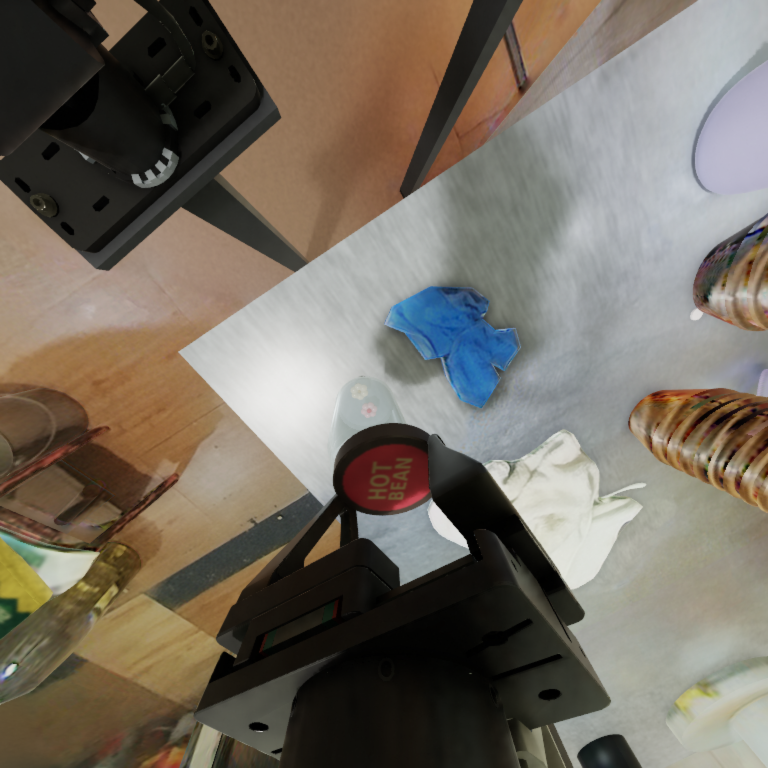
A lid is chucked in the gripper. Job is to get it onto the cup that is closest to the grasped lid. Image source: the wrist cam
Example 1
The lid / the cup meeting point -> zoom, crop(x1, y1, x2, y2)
crop(310, 330, 500, 520)
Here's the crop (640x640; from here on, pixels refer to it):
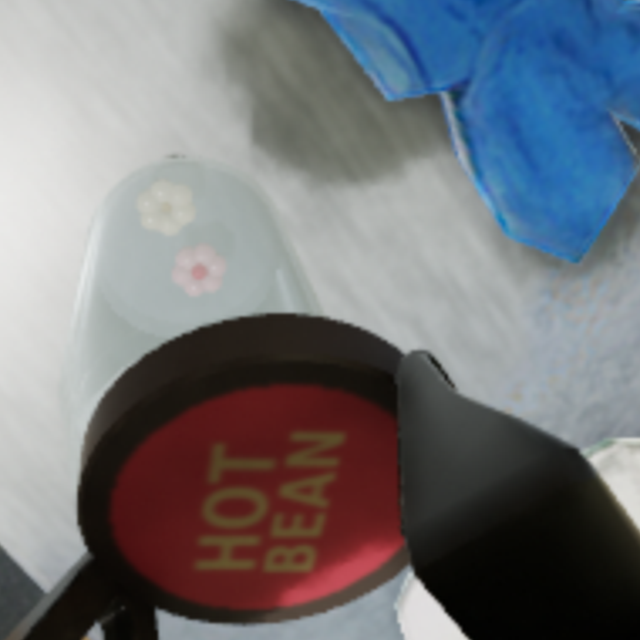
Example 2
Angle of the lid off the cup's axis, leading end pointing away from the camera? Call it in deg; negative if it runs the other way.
-10.4
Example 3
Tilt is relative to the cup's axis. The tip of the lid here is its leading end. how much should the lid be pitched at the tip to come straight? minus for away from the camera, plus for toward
-10.4°
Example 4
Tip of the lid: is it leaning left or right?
Right.
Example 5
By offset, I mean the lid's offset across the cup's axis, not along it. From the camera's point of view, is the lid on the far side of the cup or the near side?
The near side
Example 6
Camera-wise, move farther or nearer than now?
Farther
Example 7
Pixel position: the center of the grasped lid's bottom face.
(264, 458)
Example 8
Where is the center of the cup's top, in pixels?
(212, 463)
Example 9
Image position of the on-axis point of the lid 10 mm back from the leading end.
(270, 499)
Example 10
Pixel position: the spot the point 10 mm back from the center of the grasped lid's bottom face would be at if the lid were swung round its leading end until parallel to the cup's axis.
(271, 492)
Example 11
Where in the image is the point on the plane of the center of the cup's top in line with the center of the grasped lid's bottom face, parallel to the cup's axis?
(257, 425)
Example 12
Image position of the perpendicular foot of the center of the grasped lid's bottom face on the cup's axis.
(216, 499)
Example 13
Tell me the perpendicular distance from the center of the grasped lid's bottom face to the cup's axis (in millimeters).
13.0 mm
